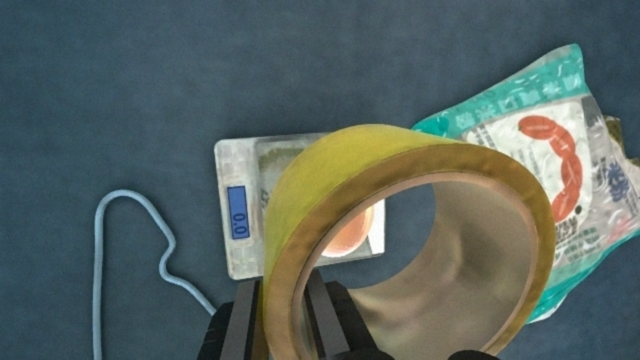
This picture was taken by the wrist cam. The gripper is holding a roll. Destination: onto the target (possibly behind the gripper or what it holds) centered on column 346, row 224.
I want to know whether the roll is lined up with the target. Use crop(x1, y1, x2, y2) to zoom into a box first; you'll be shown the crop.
crop(180, 90, 450, 360)
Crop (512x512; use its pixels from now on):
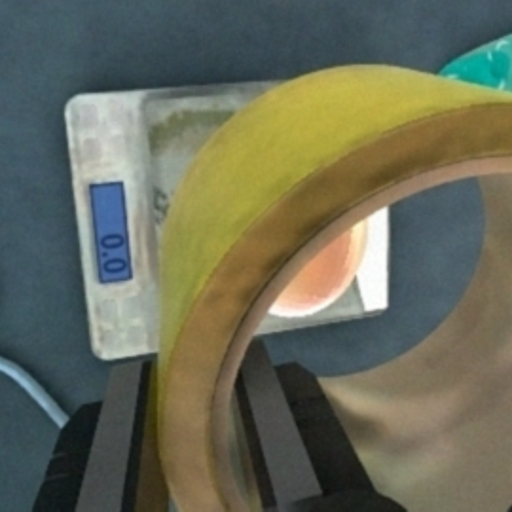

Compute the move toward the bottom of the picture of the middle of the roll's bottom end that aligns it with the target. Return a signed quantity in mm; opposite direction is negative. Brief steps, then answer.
Leading end at (350, 254), target at (315, 255)
Gap along the axis ≈ 14.9 mm
Pushed straight on, it lands at (332, 238)
Its miss has a component of 15.5 px toward the top of the picture
Scale that way ≈ 3.18 px/mm
Offset = 15.5 / 3.18 = 4.9 mm
=> +4.9

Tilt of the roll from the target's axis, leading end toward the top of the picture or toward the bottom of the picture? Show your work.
Leading end at (350, 254)
50 mm back along its center line: (455, 388)
If it were straight, that would be at (458, 348)
The difference has a component of 42.0 px toward the bottom of the picture
At about 5.33 px/mm, that's 42.0 / 5.33 = 7.9 mm
Its rear end leans asin(7.9 / 50) = 9° that way, so its leading end points toward the top of the picture
=> Up
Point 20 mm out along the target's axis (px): (338, 280)
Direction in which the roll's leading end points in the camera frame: [-0.20, -0.31, 0.93]
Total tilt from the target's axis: 9°
